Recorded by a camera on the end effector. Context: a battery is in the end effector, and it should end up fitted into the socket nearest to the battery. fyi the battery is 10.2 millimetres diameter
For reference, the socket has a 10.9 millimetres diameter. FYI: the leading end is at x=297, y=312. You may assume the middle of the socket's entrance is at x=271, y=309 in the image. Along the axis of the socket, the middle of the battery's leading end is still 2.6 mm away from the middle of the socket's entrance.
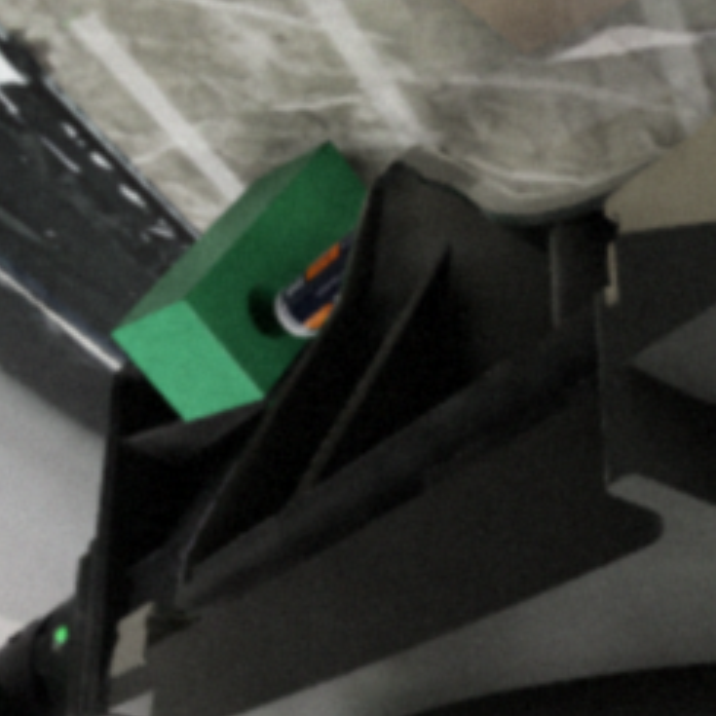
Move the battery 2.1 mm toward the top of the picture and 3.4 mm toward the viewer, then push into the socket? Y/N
No. Swing the battery's back end 12 degrees toward the bottom of the picture and 3 degrees away from the viewer, pivoting on its leading end. Then make that move, and slide it straight in.

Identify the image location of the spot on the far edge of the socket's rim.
x=292, y=301

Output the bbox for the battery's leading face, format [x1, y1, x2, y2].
[273, 286, 321, 337]

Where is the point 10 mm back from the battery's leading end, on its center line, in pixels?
x=326, y=288

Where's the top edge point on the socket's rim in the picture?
x=260, y=281

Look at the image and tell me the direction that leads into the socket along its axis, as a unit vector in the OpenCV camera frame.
[-0.73, 0.26, 0.63]

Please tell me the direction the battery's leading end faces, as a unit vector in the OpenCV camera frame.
[-0.61, 0.43, 0.66]

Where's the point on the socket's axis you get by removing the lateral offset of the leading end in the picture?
x=280, y=306

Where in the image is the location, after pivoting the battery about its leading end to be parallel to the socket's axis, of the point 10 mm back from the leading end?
x=333, y=298

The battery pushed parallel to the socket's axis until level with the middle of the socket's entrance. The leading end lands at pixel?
x=289, y=315
